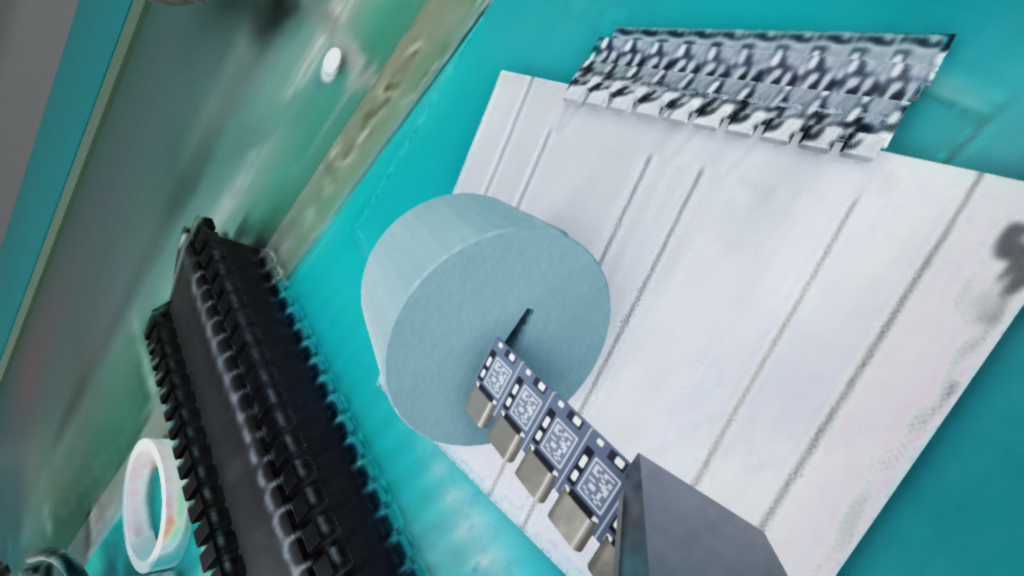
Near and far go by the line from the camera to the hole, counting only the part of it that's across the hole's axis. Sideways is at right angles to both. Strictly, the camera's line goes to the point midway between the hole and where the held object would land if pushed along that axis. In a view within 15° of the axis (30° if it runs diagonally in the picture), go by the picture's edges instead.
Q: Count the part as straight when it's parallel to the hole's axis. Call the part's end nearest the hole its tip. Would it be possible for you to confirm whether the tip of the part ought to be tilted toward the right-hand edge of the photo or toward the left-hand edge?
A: It ought to be tilted toward the right-hand edge.
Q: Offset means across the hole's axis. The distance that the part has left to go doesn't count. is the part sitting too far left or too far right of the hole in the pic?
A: too far left
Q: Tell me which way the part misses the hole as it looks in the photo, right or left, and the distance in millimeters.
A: Left, 9.5 millimeters
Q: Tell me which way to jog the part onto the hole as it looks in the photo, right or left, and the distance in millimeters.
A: Right, 9.5 millimeters
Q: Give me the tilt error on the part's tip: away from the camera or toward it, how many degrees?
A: Toward the camera, 10°
